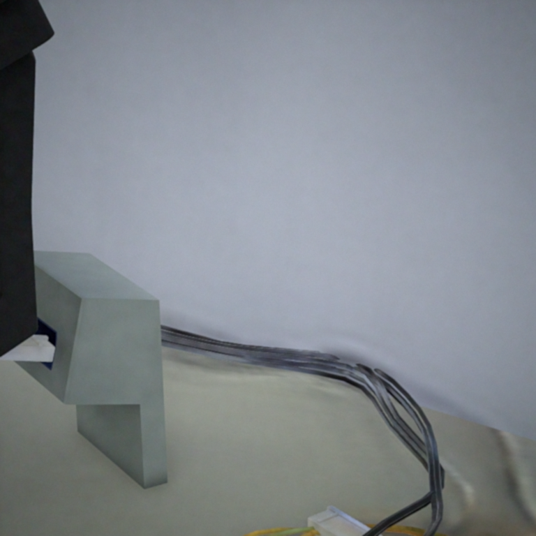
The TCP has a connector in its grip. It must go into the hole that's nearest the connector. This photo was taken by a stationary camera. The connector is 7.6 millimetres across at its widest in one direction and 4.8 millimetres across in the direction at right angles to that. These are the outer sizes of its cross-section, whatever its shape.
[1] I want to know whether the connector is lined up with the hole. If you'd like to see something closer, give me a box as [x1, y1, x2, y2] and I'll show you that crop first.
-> [0, 290, 110, 400]
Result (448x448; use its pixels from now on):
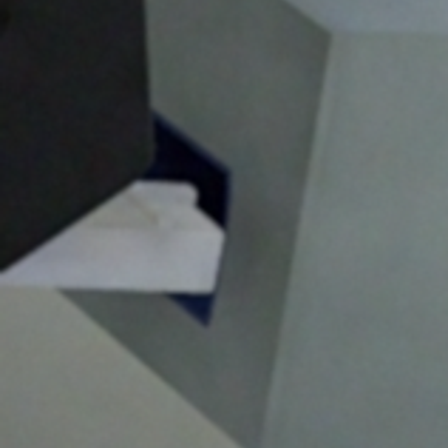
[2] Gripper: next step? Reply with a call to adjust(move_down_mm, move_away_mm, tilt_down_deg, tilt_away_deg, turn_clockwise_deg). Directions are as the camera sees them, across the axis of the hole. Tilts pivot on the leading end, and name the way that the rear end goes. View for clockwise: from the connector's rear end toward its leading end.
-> adjust(-1.4, 9.2, 1, -1, 0)
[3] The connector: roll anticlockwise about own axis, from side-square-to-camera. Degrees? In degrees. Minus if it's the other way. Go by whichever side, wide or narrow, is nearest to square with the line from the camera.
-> -19
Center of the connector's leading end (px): (205, 238)
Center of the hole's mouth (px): (179, 217)
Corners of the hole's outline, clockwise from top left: (152, 115), (231, 177), (206, 320), (128, 255)
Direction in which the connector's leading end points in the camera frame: [0.85, 0.06, 0.53]
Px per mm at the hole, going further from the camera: 6.7
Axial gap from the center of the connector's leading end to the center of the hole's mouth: 2.6 mm
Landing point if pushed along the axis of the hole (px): (241, 239)
